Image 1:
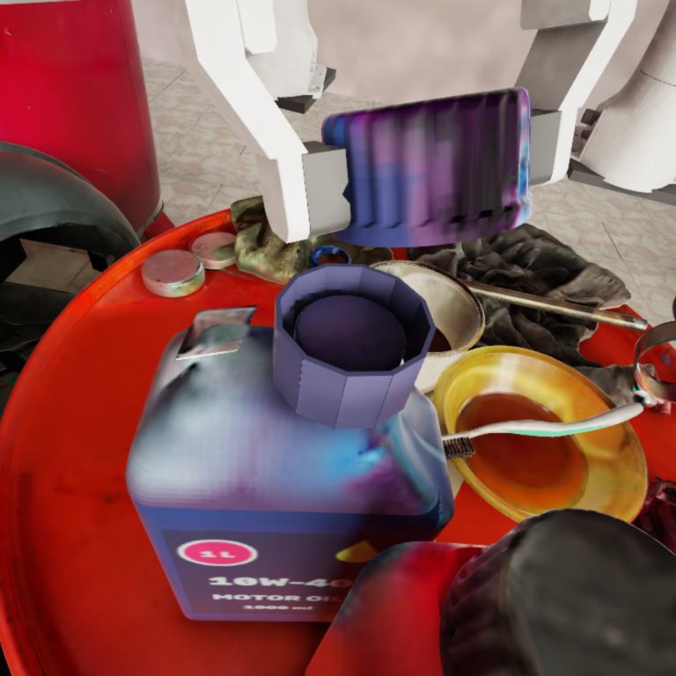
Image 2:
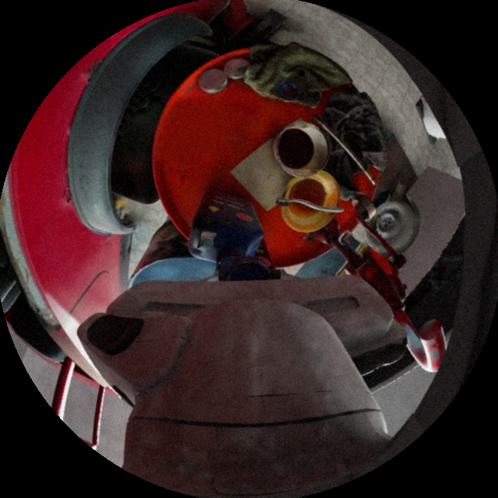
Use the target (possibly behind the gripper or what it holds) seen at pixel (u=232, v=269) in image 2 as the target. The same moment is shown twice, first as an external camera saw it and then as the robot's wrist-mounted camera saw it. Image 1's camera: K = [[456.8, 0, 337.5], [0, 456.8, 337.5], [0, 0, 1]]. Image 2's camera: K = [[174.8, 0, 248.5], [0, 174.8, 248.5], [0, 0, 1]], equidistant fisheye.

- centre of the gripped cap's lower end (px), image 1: (426, 219)
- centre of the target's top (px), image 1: (355, 313)
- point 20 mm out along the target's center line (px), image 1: (370, 250)
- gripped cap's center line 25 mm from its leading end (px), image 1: (421, 108)
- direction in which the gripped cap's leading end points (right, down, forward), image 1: [0.13, 0.89, 0.44]
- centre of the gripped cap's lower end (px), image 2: (249, 276)
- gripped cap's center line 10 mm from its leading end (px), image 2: (249, 279)
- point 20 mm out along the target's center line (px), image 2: (233, 281)
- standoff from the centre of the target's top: 21.8 mm
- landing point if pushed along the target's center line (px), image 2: (247, 264)
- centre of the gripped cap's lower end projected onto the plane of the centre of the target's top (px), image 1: (405, 285)
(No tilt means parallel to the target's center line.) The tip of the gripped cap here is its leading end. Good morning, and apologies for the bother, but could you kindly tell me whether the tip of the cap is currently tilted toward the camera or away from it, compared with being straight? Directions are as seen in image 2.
Away
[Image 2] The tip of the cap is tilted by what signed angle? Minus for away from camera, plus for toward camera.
-25°
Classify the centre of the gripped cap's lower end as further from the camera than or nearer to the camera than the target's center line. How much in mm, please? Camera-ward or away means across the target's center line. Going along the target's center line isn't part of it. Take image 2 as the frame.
nearer, 5.8 mm
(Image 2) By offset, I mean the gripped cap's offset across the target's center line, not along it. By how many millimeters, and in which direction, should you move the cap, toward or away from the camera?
5.8 mm away from the camera
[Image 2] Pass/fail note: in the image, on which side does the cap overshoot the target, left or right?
Right
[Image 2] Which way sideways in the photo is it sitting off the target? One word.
right
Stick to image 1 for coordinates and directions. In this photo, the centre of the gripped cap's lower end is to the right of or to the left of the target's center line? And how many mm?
right, 10.9 mm
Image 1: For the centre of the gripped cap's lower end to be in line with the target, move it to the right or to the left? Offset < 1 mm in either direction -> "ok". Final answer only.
left
